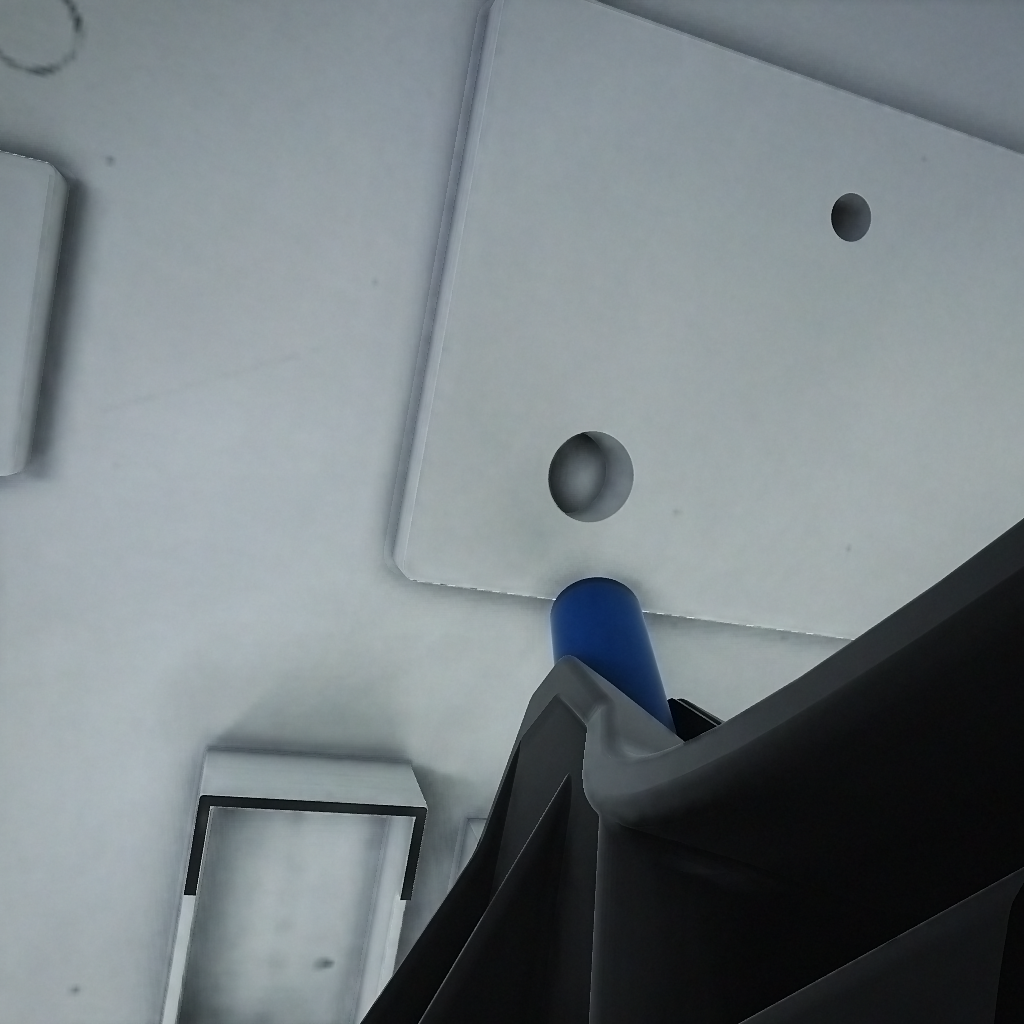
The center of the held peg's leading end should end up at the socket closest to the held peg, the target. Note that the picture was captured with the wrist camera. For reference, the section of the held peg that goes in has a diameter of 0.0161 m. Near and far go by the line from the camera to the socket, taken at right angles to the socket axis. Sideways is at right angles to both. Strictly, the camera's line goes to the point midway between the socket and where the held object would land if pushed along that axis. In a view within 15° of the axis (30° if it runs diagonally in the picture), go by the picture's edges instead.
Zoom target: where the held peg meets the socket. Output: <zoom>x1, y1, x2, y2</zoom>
<zoom>310, 200, 830, 720</zoom>
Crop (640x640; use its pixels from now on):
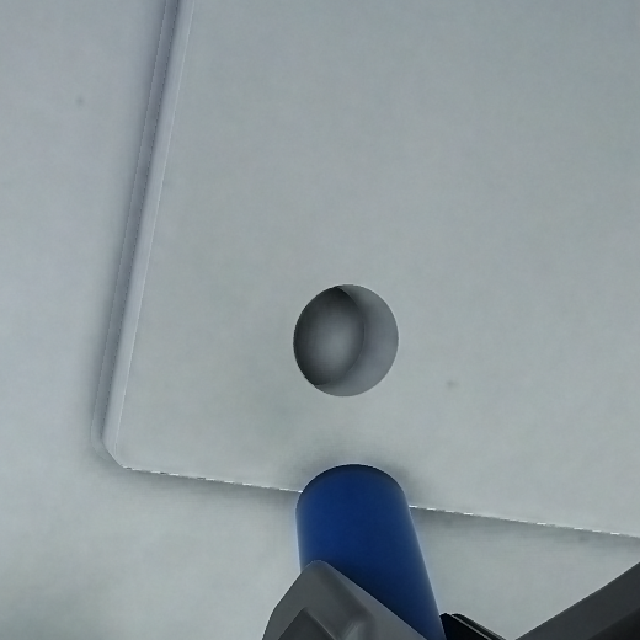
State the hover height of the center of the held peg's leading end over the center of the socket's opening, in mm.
12 mm
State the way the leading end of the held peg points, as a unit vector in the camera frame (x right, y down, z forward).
[0.00, -0.40, 0.92]
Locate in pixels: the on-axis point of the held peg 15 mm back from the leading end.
(362, 571)
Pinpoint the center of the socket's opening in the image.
(347, 341)
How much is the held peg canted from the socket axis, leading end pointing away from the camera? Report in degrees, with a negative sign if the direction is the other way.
8
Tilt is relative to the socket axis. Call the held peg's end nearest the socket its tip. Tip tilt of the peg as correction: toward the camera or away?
As correction, the tip should be tilted 8° toward the camera.
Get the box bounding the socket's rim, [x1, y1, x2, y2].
[294, 285, 398, 396]
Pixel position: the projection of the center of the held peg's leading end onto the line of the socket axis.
(379, 348)
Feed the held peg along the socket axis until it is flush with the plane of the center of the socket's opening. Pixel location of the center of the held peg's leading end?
(321, 493)
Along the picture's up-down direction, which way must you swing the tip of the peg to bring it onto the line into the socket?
Downward
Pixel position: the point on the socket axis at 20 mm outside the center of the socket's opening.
(401, 353)
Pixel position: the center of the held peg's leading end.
(351, 512)
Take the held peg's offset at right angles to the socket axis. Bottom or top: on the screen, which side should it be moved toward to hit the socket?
top
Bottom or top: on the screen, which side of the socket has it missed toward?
bottom
